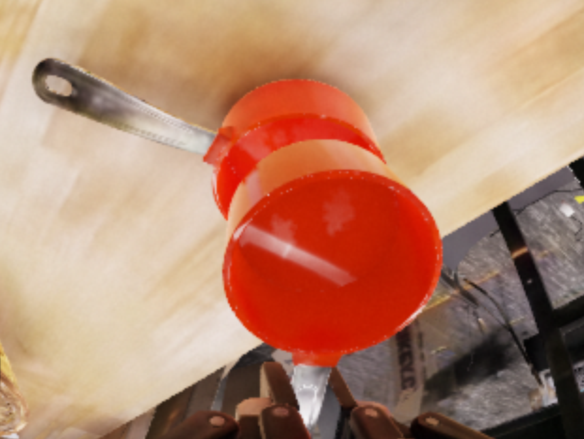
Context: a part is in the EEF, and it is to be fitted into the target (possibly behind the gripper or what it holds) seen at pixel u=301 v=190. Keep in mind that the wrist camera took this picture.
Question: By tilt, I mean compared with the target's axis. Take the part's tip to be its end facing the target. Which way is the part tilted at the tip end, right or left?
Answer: Left
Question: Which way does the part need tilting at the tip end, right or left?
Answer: Right
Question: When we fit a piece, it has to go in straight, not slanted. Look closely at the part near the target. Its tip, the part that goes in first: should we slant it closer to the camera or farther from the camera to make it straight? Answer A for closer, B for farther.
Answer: A
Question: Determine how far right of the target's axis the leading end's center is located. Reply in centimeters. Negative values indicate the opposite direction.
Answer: 0.50
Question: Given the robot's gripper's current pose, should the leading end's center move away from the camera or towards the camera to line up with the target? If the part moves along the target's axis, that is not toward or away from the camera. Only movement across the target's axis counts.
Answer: Away
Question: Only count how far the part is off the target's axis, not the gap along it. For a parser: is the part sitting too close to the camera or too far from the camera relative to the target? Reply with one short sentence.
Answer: It is too close to the camera.
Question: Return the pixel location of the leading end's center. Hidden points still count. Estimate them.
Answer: (318, 222)
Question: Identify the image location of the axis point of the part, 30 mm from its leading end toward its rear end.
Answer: (336, 272)
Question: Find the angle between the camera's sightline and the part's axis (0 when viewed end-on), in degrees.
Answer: 29.2°
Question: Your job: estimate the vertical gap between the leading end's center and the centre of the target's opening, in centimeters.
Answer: 3.46 cm
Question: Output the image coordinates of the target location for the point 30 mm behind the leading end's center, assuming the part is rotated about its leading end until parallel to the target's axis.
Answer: (325, 293)
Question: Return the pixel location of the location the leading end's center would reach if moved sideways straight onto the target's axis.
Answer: (306, 251)
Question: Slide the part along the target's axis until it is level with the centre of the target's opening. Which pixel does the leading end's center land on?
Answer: (310, 162)
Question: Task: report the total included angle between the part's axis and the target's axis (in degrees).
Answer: 16.6°
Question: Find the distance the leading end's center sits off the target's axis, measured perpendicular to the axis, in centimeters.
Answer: 1.45 cm
